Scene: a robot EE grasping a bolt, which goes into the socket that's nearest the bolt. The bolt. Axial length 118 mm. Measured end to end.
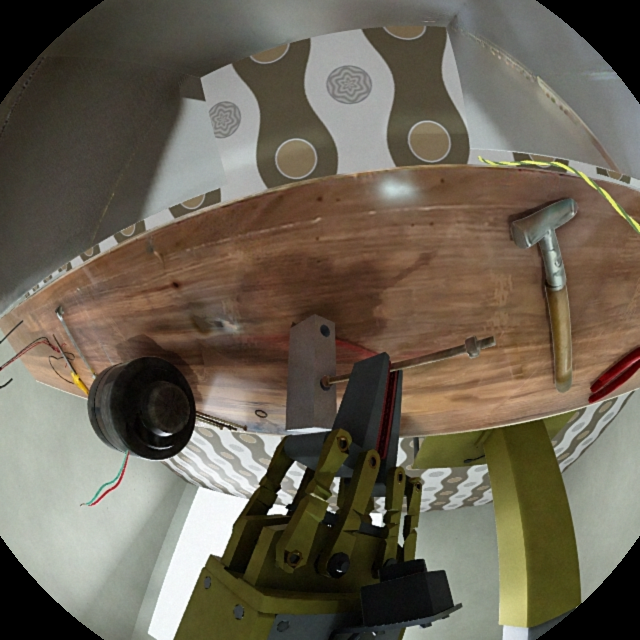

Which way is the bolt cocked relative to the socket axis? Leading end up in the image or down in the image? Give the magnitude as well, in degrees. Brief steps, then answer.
Leading end at [325, 381]
50 mm back along its center line: [382, 369]
If it were straight, that would be at [381, 363]
The difference has a component of 6.2 px down in the image
At about 1.68 px/mm, that's 6.2 / 1.68 = 3.7 mm
Its back end leans asin(3.7 / 50) = 4° that way, so its leading end points up in the image
Answer: Up, 4°

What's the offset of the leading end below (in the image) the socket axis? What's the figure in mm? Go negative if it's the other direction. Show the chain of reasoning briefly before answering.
Leading end at [325, 381], socket at [325, 384]
Gap along the axis ≈ 0.4 mm
Pushed straight in, it lands at [324, 381]
Its miss has a component of 2.6 px up in the image
Scale that way ≈ 1.39 px/mm
Offset = 2.6 / 1.39 = 1.9 mm
Answer: -1.9

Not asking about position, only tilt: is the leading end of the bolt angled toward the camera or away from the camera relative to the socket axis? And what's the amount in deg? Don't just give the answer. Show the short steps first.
If it were straight, the bolt would be seen about 44° from end-on
It's seen about 43° from end-on
Its back end leans 44 - 43 = 1° toward the camera, so its leading end points away from the camera
Answer: Away, 1°
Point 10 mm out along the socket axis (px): [335, 381]
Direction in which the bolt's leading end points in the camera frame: [-0.66, 0.29, 0.70]
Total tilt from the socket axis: 4°
